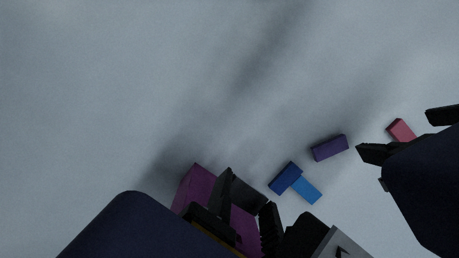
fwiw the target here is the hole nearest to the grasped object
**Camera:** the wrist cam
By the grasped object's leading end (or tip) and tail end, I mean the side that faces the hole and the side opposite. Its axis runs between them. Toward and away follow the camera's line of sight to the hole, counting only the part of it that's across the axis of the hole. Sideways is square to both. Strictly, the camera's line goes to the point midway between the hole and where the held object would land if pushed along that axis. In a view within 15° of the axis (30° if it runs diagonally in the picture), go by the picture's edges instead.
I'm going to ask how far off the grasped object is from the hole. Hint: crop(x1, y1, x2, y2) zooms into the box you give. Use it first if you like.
crop(190, 158, 290, 258)
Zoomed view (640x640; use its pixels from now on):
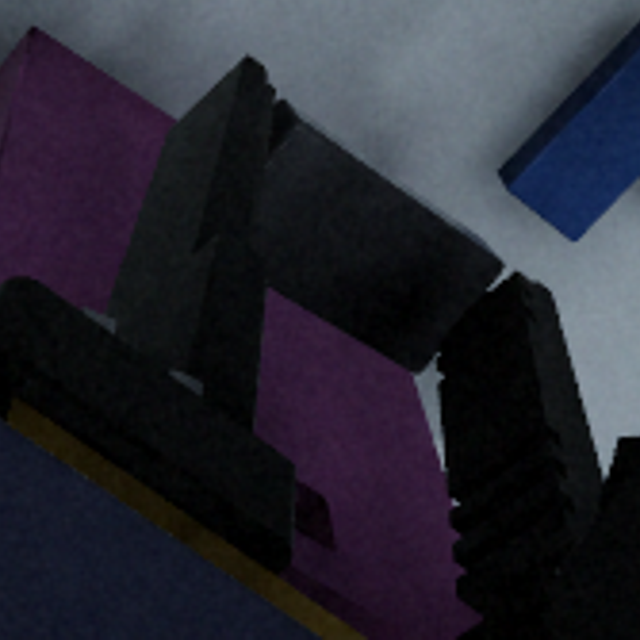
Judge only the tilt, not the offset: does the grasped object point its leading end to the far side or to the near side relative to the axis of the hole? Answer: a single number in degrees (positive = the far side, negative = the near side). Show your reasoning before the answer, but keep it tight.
Leading end at [305, 301]
10 mm back along its center line: [353, 241]
If it were straight, that would be at [352, 244]
The difference has a component of 4.1 px to the far side
At about 2.66 px/mm, that's 4.1 / 2.66 = 1.5 mm
Its tail end leans asin(1.5 / 10) = 9° that way, so its leading end points to the near side
Final answer: -9
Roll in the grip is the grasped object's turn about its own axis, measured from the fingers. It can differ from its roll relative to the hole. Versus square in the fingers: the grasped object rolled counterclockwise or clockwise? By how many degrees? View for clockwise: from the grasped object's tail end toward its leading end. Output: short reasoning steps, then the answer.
Across its leading end, its midline runs from [188, 230] to [408, 363]
Square in the fingers, that would run from [179, 207] to [424, 390]
So it's rolled about 15° counterclockwise
Final answer: 15° counterclockwise
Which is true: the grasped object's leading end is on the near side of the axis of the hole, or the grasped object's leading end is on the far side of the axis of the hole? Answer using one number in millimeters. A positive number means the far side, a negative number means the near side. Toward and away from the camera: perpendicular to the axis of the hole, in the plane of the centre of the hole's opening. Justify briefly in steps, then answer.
Leading end at [305, 301], hole at [188, 440]
Gap along the axis ≈ 16.2 mm
Pushed straight in, it lands at [229, 390]
Its miss has a component of 64.5 px to the far side
Scale that way ≈ 4.26 px/mm
Offset = 64.5 / 4.26 = 15.1 mm
Final answer: 15.1
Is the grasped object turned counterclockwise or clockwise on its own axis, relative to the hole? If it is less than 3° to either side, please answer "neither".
counterclockwise
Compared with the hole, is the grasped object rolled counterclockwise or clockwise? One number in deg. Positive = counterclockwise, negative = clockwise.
13
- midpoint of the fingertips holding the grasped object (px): [364, 215]
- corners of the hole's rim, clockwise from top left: [38, 325], [326, 497], [337, 554], [31, 374]
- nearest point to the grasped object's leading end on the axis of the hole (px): [271, 342]
